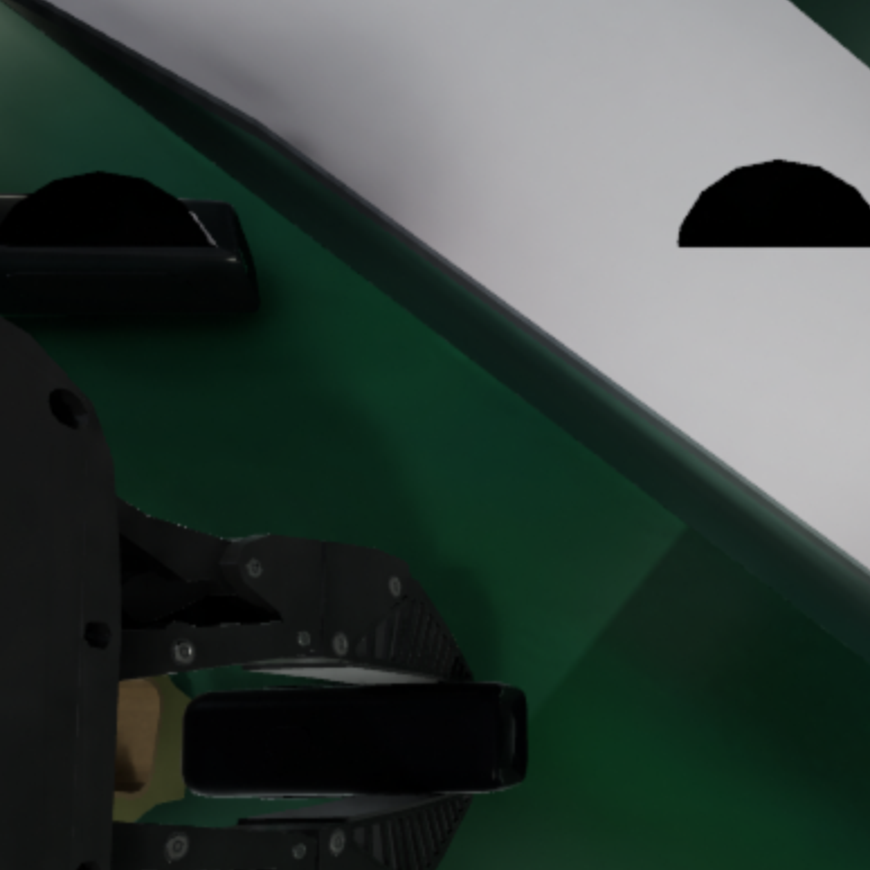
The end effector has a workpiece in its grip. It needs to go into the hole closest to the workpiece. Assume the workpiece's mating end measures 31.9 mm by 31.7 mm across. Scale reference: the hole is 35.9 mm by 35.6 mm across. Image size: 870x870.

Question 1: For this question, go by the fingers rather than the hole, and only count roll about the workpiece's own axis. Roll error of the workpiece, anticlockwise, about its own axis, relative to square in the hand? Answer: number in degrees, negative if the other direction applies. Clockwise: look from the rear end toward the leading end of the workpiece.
-0.2

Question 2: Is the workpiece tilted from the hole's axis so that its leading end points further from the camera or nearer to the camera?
further

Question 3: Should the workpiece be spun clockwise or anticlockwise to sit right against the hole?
clockwise

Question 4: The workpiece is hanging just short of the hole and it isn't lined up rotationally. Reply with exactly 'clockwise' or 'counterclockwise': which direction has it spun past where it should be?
counterclockwise
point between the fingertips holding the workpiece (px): (431, 737)
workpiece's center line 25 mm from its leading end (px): (294, 741)
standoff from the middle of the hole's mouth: 25.6 mm
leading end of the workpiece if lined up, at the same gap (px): (219, 729)
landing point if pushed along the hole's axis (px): (120, 745)
